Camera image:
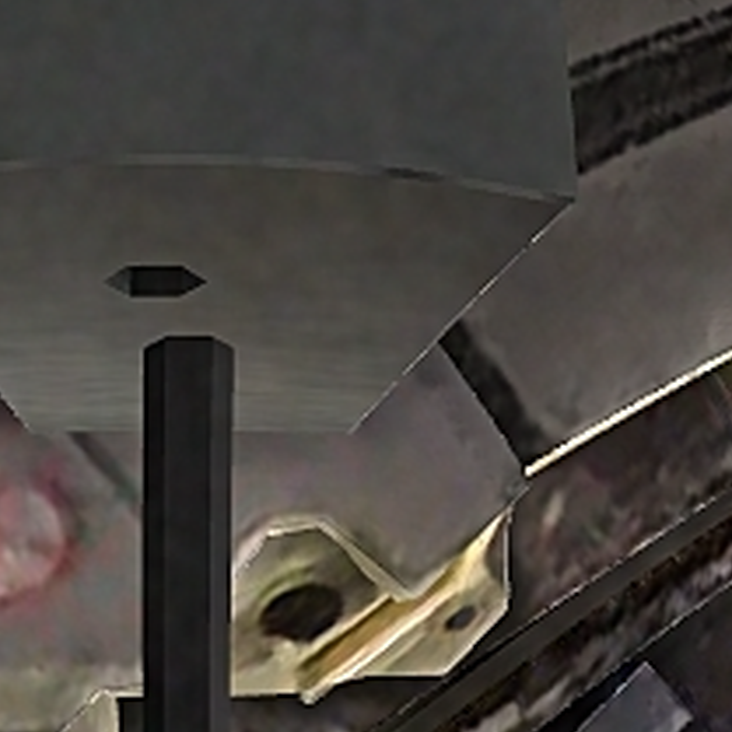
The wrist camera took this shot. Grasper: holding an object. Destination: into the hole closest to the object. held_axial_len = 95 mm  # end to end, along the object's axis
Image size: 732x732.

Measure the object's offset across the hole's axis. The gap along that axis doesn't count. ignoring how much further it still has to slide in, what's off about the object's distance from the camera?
it's too close
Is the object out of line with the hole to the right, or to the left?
right
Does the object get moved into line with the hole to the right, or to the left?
left
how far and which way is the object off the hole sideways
3 mm right
